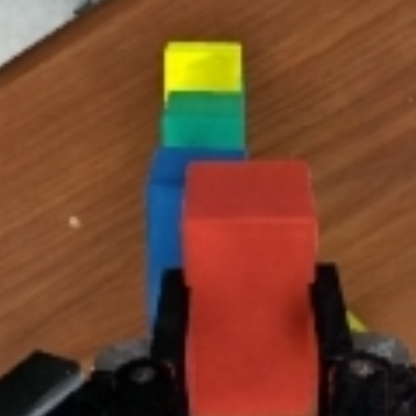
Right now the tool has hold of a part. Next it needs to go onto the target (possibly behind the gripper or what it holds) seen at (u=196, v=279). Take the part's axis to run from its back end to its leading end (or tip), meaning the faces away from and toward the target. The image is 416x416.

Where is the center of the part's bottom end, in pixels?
(248, 259)
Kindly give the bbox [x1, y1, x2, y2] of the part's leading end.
[187, 157, 306, 346]
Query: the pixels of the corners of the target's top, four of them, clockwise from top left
(144, 184), (249, 187), (242, 361), (148, 357)
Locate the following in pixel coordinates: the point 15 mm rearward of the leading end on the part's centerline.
(249, 293)
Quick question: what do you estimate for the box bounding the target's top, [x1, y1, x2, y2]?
[144, 184, 249, 361]
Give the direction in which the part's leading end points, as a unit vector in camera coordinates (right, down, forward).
[0.03, -0.32, 0.95]
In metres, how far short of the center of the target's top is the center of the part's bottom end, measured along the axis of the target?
0.0177 m
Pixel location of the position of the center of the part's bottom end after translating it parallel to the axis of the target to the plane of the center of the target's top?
(248, 228)
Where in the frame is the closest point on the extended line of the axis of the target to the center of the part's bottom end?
(193, 312)
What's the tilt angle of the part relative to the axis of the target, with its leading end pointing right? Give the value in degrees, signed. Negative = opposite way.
0
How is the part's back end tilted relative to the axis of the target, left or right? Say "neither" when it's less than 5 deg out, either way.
neither
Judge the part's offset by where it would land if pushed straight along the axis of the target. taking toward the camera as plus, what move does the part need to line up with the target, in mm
-17.7 mm
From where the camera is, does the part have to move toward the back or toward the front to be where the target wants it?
back
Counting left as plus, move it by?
14.3 mm
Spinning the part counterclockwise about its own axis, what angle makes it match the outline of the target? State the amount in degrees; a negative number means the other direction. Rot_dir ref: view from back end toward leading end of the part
-3
